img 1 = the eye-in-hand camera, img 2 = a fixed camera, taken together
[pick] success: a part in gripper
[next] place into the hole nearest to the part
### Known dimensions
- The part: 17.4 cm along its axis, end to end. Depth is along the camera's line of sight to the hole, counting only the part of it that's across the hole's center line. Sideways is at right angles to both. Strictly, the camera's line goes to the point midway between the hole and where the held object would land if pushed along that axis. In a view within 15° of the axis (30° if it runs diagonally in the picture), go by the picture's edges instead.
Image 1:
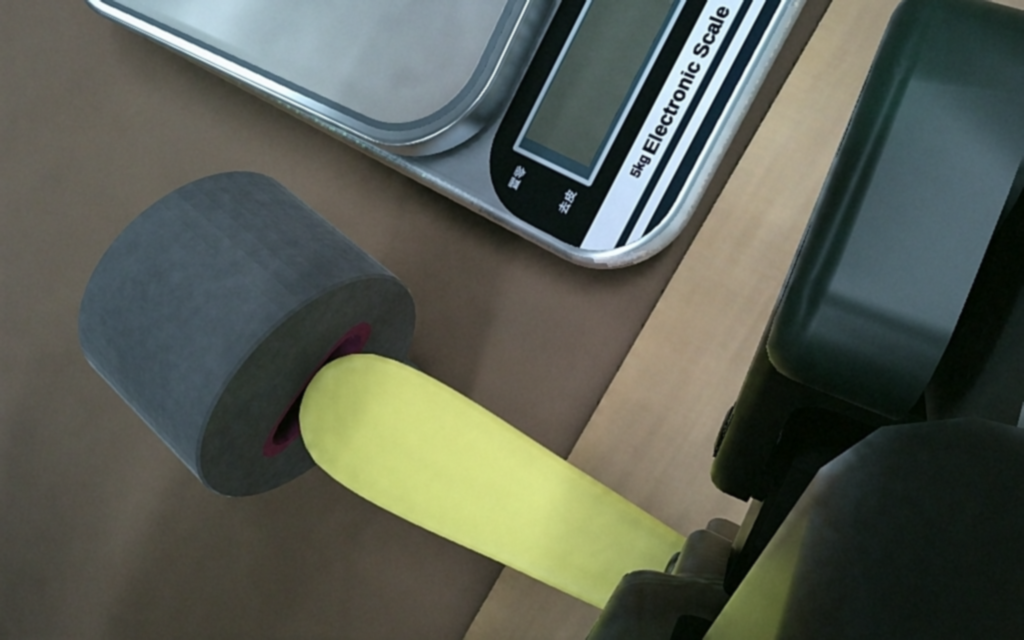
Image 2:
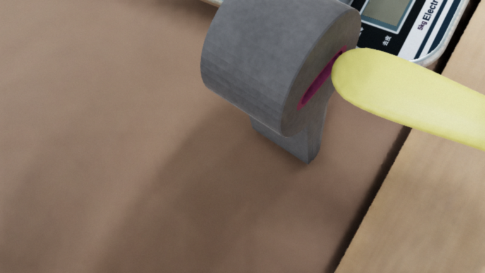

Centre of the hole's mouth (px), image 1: (317, 390)
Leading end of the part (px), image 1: (308, 387)
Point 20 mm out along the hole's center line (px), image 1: (390, 457)
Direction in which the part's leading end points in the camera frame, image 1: [-0.86, -0.43, 0.28]
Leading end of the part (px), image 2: (333, 64)
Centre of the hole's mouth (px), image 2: (322, 77)
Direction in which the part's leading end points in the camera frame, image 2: [-0.89, -0.41, 0.21]
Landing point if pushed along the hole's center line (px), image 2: (326, 59)
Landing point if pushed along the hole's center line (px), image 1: (297, 377)
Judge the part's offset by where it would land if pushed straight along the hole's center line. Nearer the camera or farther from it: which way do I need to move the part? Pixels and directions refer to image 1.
Farther from it.
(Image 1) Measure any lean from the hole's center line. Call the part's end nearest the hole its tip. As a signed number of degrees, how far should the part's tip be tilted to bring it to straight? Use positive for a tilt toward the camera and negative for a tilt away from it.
-2.5°
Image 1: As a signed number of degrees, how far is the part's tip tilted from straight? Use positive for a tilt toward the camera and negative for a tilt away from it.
+2.5°
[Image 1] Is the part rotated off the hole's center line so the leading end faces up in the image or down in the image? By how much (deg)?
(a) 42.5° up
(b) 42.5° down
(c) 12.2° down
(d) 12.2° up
c
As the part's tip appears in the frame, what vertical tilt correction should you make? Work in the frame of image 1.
Tip tilted up
